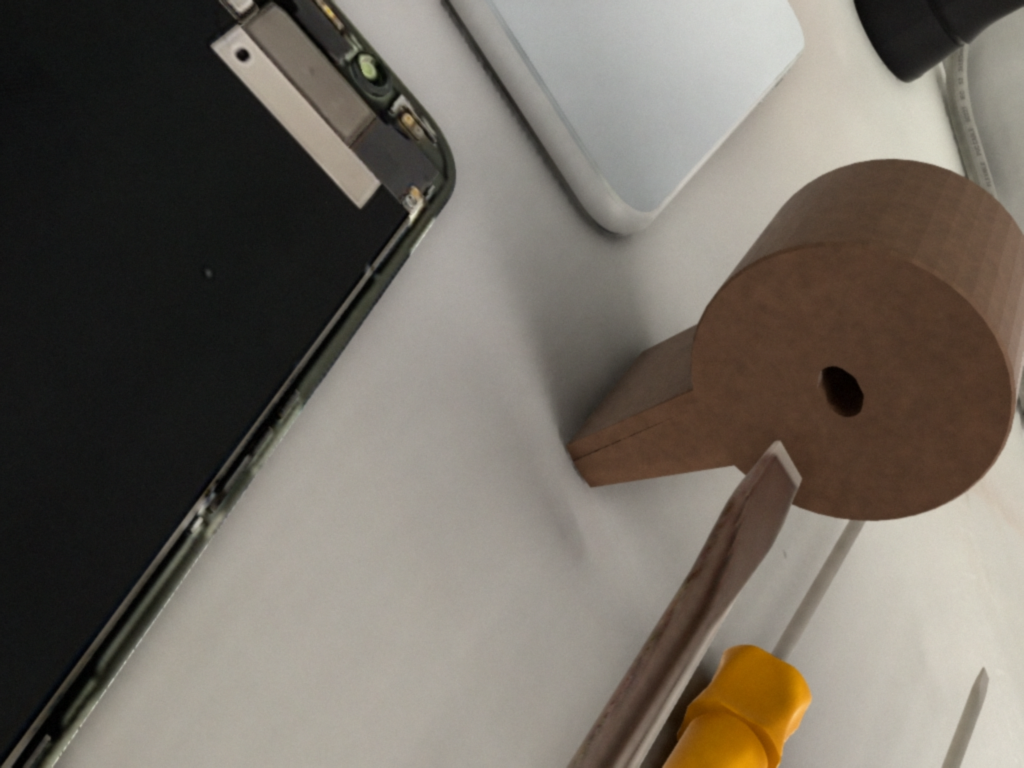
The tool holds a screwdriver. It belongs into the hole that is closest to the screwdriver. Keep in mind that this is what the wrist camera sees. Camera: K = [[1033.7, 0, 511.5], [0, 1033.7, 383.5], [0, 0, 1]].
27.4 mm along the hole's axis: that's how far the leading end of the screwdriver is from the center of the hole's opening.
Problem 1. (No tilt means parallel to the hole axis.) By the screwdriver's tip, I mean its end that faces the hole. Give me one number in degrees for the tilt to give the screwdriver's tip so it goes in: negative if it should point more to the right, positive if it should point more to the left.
+4°

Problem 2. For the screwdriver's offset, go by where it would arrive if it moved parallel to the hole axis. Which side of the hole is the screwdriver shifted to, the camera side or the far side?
The camera side, 5 mm.

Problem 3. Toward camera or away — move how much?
5 mm away from the camera.

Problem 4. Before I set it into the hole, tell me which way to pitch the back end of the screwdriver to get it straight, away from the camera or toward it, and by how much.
Toward the camera by 11°

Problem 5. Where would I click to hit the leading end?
(788, 460)

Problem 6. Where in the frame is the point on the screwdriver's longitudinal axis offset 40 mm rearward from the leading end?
(623, 732)

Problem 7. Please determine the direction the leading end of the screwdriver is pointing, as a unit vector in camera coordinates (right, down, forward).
[0.54, -0.58, 0.61]

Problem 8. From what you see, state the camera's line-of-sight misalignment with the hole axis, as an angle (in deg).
31°

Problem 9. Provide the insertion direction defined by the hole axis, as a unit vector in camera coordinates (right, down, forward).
[0.46, -0.47, 0.76]

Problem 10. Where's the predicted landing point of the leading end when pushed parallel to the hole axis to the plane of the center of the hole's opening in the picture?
(839, 354)

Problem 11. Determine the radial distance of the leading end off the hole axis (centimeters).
0.6 cm

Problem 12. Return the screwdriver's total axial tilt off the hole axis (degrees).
12°
